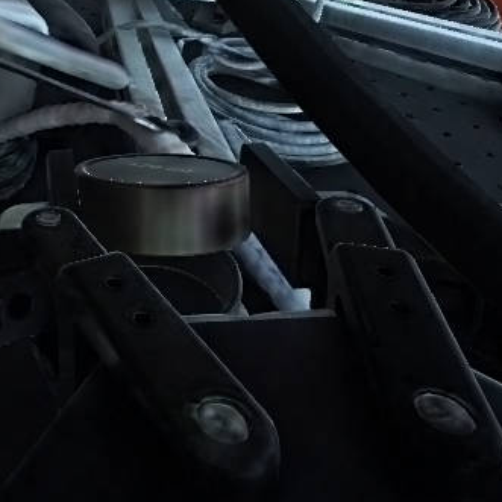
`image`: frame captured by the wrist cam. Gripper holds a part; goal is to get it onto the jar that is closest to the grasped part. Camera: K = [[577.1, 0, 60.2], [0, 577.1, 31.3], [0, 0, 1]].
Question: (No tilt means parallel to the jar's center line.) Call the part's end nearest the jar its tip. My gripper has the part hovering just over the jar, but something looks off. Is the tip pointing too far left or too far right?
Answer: Too far right.
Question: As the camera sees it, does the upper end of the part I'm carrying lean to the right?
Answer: No
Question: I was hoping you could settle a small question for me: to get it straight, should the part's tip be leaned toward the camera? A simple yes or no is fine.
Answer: No
